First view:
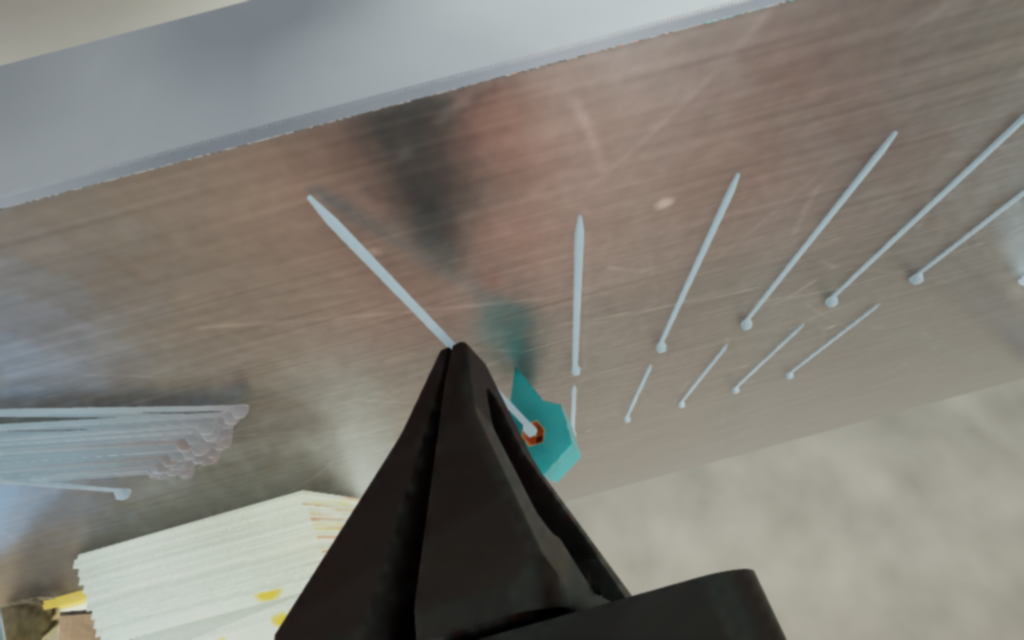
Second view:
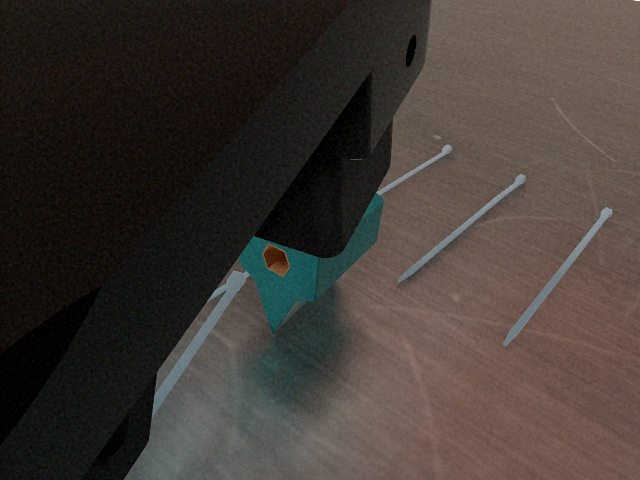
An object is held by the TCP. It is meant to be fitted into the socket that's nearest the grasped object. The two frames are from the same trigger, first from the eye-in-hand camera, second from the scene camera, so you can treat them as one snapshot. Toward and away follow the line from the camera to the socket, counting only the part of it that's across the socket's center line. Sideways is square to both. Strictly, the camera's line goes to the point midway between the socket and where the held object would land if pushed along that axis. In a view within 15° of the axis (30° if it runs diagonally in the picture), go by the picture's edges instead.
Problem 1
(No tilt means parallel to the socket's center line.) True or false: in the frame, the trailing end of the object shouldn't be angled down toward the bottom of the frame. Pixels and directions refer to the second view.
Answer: True
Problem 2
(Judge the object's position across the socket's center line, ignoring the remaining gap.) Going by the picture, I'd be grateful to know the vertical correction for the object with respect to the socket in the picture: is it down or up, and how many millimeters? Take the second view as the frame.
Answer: Down, 3.1 mm
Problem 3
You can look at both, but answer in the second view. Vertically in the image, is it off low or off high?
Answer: High
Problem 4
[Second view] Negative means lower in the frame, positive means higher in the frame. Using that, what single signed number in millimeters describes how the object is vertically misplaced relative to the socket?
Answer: +3.1 mm
